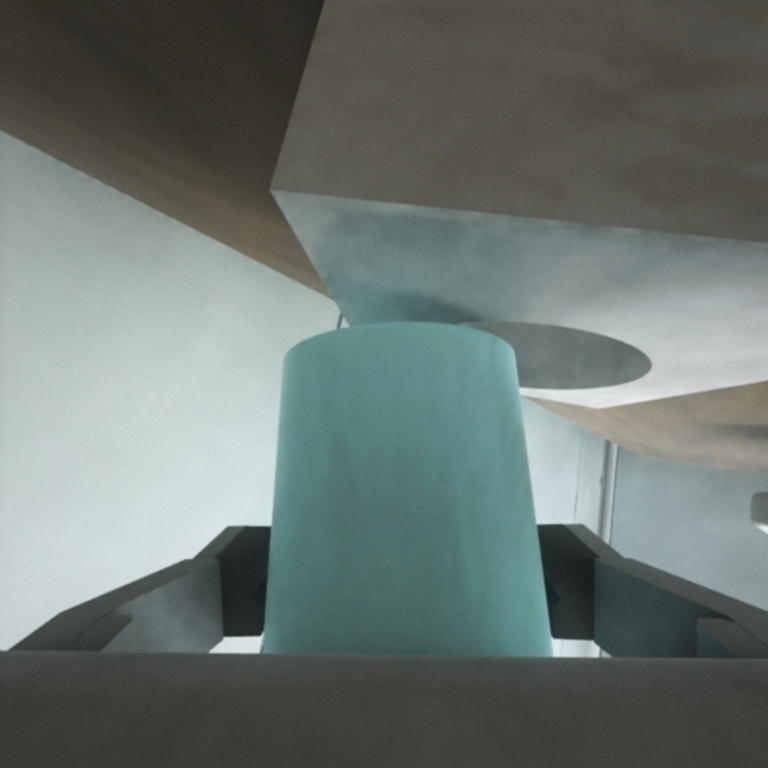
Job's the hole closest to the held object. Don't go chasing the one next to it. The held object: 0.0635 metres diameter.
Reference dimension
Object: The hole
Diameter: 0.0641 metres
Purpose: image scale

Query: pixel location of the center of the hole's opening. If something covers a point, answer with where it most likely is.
(511, 364)
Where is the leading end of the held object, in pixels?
(397, 369)
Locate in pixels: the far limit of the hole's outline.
(494, 384)
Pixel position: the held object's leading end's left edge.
(294, 376)
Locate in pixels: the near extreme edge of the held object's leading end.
(374, 322)
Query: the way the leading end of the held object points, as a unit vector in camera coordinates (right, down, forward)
[-0.02, -0.97, 0.25]
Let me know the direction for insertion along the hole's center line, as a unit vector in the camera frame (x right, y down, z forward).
[0.20, -0.97, 0.15]
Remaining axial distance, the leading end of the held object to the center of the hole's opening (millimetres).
9.1 mm
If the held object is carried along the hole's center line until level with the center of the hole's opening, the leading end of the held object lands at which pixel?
(403, 340)
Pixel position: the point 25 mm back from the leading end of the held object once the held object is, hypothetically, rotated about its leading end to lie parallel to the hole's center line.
(380, 455)
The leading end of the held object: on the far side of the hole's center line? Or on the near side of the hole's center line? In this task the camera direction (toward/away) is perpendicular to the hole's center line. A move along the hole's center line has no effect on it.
near side
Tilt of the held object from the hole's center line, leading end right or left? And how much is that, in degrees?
13° left
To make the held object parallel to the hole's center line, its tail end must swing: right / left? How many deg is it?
13° left
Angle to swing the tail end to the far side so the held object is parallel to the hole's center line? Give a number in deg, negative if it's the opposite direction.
3
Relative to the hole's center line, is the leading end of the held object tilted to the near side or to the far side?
far side
